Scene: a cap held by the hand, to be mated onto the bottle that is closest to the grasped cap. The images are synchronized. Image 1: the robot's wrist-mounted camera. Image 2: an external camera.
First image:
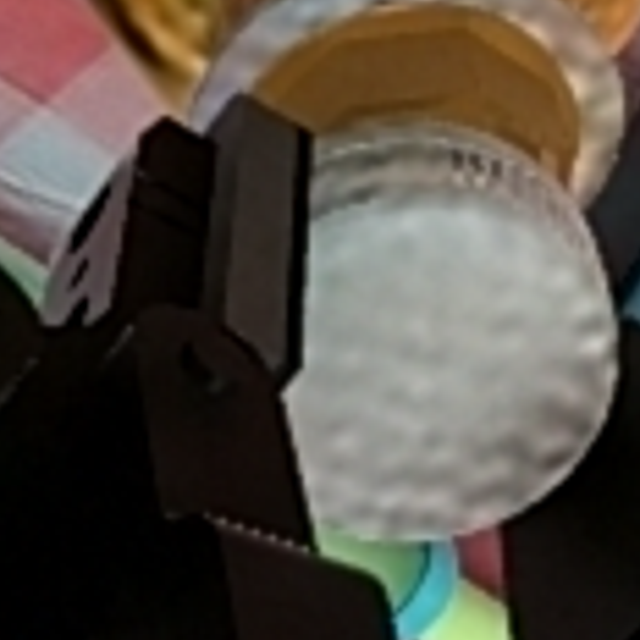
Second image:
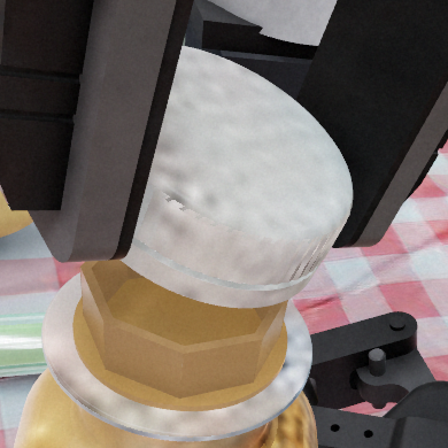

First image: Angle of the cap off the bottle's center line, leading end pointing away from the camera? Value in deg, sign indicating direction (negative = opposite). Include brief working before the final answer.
Leading end at (400, 299)
10 mm back along its center line: (409, 357)
If it were straight, that would be at (414, 380)
The difference has a component of 20.6 px towards the camera
At about 8.02 px/mm, that's 20.6 / 8.02 = 2.6 mm
Its back end leans asin(2.6 / 10) = 15° that way, so its leading end points away from the camera
Final answer: +15
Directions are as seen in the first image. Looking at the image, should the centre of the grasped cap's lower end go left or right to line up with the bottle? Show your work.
Leading end at (400, 299), bottle at (421, 217)
Gap along the axis ≈ 10.3 mm
Pushed straight on, it lands at (387, 222)
Its miss has a component of 34.3 px left
Scale that way ≈ 10.84 px/mm
Offset = 34.3 / 10.84 = 3.2 mm
Final answer: right
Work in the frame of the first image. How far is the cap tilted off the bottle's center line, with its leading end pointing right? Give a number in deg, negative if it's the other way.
+1
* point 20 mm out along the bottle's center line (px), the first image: (450, 373)
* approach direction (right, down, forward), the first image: [-0.12, -0.70, 0.71]
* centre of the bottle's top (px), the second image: (188, 280)
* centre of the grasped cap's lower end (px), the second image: (202, 210)
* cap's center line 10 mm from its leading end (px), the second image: (227, 153)
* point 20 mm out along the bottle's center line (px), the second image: (197, 157)
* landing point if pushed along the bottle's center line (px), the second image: (197, 268)
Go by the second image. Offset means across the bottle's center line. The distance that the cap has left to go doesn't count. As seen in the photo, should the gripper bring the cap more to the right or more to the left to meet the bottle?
It should bring it more to the left.
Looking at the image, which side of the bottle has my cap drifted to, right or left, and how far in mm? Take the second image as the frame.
Right, 1.2 mm
